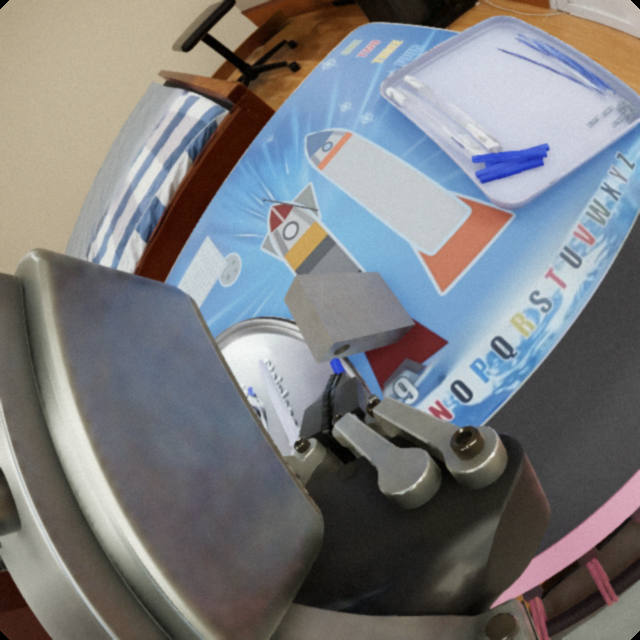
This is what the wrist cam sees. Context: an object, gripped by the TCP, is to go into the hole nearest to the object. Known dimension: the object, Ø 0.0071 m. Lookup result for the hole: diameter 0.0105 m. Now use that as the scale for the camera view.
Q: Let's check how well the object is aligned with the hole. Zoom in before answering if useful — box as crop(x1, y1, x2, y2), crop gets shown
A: crop(270, 290, 370, 390)
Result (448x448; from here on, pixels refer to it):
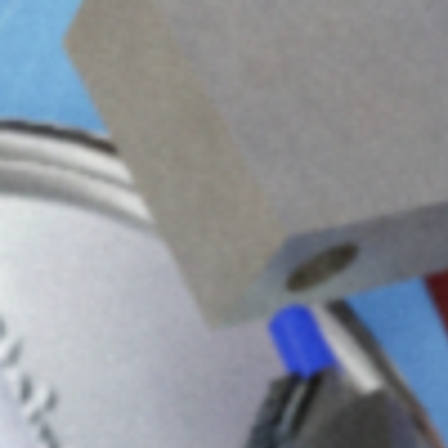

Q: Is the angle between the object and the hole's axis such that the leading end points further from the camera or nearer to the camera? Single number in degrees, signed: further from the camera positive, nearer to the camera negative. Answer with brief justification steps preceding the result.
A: If it were straight, the object would be seen about 72° from end-on
It's seen about 66° from end-on
Its back end leans 72 - 66 = 6° nearer to the camera, so its leading end points further from the camera
Answer: +6

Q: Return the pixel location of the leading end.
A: (285, 313)

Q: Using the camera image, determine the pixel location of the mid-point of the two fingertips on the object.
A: (327, 388)

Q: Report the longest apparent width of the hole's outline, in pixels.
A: 84

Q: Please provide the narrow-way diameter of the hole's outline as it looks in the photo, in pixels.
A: 27

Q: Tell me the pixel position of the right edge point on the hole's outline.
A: (359, 247)

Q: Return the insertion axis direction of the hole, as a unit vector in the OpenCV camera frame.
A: [-0.44, -0.78, 0.44]

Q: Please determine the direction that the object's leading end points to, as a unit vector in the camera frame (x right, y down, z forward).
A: [-0.38, -0.75, 0.53]

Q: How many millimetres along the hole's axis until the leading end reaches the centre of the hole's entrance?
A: 3.7 mm

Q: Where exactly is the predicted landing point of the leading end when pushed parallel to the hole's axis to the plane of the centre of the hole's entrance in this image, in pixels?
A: (272, 288)

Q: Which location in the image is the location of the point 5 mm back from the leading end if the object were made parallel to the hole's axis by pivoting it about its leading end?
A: (304, 347)

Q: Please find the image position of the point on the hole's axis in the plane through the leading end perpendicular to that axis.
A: (335, 291)
